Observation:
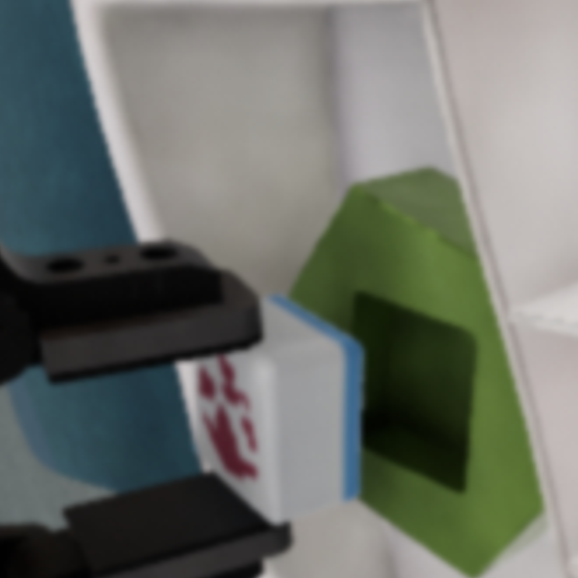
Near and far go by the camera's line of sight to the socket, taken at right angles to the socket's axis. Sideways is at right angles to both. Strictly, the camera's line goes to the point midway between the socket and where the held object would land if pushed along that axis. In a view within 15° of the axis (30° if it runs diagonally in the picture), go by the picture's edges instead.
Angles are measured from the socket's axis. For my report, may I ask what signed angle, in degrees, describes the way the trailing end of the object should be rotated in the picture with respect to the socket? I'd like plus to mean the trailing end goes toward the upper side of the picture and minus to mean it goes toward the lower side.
-6°
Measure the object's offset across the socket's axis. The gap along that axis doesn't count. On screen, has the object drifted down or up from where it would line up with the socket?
Up
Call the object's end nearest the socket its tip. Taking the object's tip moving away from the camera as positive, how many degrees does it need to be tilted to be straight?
7°
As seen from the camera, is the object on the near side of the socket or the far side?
far
